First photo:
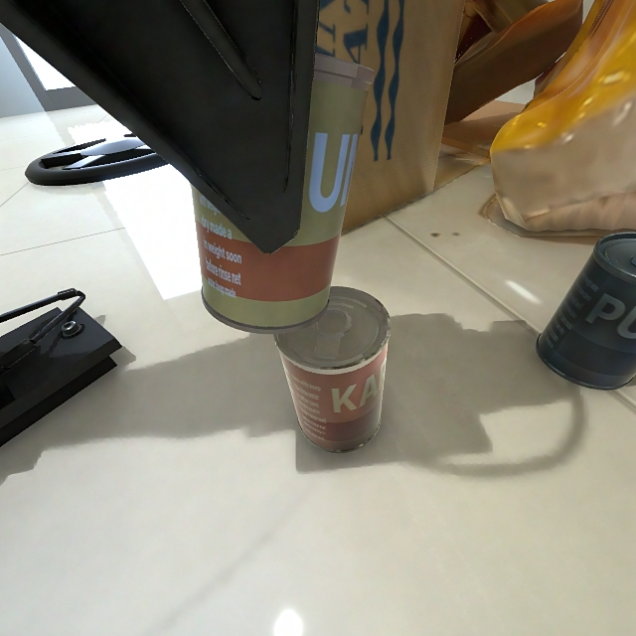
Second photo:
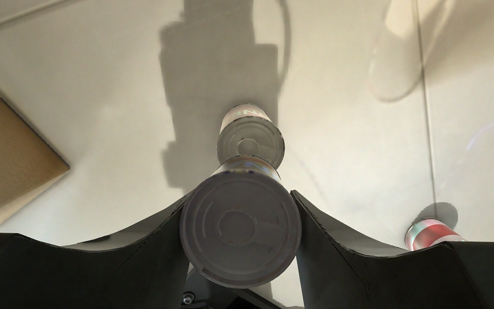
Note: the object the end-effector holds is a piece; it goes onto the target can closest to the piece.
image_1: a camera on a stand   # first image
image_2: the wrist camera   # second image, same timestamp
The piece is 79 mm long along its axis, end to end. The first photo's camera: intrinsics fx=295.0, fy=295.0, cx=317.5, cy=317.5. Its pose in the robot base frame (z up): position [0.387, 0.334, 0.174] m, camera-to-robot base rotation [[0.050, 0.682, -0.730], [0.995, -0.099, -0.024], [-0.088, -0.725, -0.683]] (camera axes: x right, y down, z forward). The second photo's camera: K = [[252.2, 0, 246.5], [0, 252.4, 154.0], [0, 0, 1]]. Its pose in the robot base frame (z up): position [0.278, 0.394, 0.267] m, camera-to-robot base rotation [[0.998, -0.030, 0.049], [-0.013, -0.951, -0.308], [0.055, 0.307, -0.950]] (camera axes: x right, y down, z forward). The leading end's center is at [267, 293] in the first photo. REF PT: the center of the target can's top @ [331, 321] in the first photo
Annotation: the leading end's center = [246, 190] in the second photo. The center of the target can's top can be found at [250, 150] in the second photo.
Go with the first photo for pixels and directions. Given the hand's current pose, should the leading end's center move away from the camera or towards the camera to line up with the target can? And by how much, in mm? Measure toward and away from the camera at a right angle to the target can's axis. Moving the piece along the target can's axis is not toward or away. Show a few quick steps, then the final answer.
The first photo: leading end at [267, 293], target can at [331, 321]
The second photo: leading end at [246, 190], target can at [250, 150]
Let g be the gap along the axis, d the offset away from the first photo's camera, and s the offset to the right in the first photo
s ≈ -25.5 mm
In the first photo it looks 14.2 mm out along the axis: 0.72 g + 0.69 d + 0.09 s = 14.2
In the second photo it looks -10.1 mm across the axis (right is positive): -0.99 d + 0.11 s = -10.1
Solving: g = 15.8 mm, d = 7.4 mm
So: 7.4 mm towards
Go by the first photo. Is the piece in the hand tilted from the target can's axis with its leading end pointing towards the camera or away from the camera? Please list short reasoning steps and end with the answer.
If it were straight, the piece would be seen about 53° from end-on
It's seen about 56° from end-on
Its rear end leans 56 - 53 = 3° away from the camera, so its leading end points towards the camera
So: towards
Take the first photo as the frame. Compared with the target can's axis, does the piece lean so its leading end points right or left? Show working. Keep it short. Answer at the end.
Leading end at [267, 293]
10 mm back along its center line: [268, 273]
If it were straight, that would be at [262, 274]
The difference has a component of 5.9 px right
At about 2.45 px/mm, that's 5.9 / 2.45 = 2.4 mm
Its rear end leans asin(2.4 / 10) = 14° that way, so its leading end points left
So: left
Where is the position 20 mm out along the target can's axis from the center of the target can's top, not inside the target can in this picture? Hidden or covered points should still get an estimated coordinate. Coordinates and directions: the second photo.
[252, 158]
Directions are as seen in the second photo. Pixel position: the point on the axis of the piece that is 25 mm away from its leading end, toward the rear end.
[245, 198]
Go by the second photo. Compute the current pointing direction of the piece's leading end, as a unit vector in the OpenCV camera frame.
[0.03, -0.08, 1.00]
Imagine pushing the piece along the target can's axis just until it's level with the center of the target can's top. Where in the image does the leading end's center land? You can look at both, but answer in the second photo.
[245, 181]
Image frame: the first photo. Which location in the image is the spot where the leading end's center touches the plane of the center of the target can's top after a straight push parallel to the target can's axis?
[274, 320]
